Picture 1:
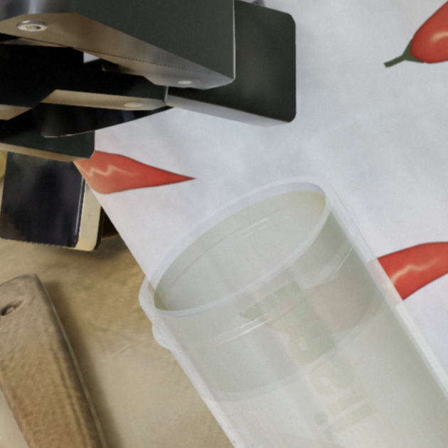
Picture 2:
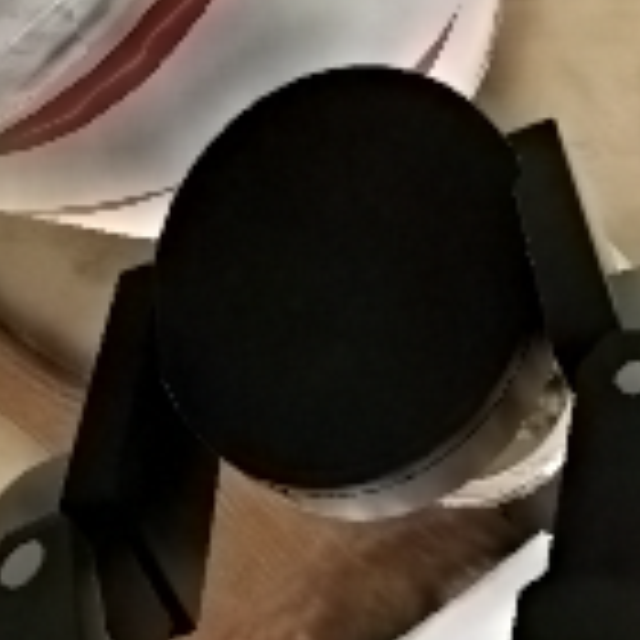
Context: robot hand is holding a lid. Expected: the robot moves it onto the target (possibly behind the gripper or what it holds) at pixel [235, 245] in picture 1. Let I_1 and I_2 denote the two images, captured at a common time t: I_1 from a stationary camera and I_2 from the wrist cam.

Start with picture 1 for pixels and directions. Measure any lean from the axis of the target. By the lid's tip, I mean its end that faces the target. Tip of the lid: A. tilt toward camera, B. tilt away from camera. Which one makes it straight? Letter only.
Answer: B
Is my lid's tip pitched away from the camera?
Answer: No.
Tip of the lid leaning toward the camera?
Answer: Yes
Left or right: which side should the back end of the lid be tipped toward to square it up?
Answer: Left
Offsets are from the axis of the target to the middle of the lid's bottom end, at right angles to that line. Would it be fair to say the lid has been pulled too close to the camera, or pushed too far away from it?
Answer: pushed
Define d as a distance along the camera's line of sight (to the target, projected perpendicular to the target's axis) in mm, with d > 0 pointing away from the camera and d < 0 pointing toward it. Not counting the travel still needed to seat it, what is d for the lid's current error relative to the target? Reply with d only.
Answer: 2.2
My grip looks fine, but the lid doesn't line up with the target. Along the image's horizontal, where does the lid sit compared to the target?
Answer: To the right of it.
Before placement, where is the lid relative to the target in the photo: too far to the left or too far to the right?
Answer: It's too far to the right.
